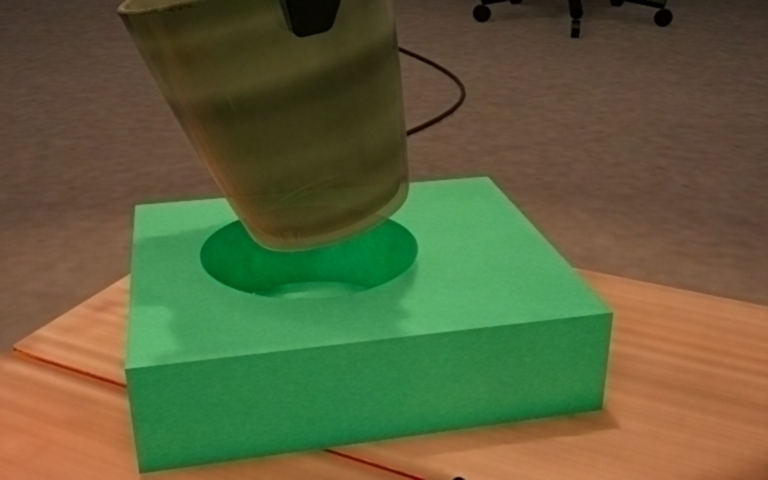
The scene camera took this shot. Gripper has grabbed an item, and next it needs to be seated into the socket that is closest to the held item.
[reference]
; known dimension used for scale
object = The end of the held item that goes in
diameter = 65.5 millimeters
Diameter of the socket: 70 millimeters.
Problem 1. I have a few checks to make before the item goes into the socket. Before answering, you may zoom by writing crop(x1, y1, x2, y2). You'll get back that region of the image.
crop(140, 0, 570, 430)
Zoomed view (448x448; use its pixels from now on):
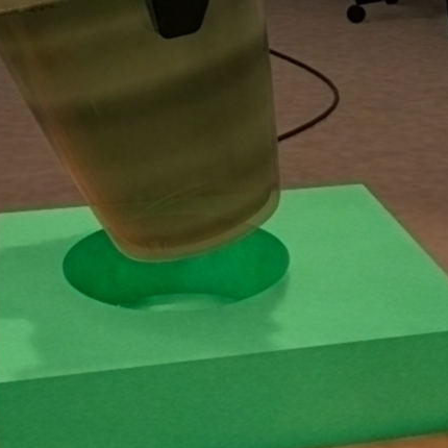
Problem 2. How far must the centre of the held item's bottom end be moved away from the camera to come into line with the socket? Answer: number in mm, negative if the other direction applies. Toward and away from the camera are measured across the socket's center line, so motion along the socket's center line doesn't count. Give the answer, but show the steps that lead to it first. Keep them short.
Lower end at (199, 222), socket at (176, 257)
Gap along the axis ≈ 8.1 mm
Pushed straight in, it lands at (200, 246)
Its miss has a component of 10.9 px away from the camera
Scale that way ≈ 1.32 px/mm
Offset = 10.9 / 1.32 = 8.3 mm
=> -8.3
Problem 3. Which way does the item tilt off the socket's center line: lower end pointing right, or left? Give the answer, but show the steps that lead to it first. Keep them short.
Lower end at (199, 222)
50 mm back along its center line: (149, 72)
If it were straight, that would be at (195, 65)
The difference has a component of 45.9 px left
At about 3.42 px/mm, that's 45.9 / 3.42 = 13.4 mm
Its tail end leans asin(13.4 / 50) = 16° that way, so its lower end points right
=> right
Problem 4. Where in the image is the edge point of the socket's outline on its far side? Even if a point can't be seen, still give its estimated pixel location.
(176, 215)
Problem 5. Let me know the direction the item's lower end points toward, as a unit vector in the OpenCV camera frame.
[0.27, 0.87, 0.41]
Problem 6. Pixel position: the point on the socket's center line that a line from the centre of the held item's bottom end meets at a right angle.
(176, 233)
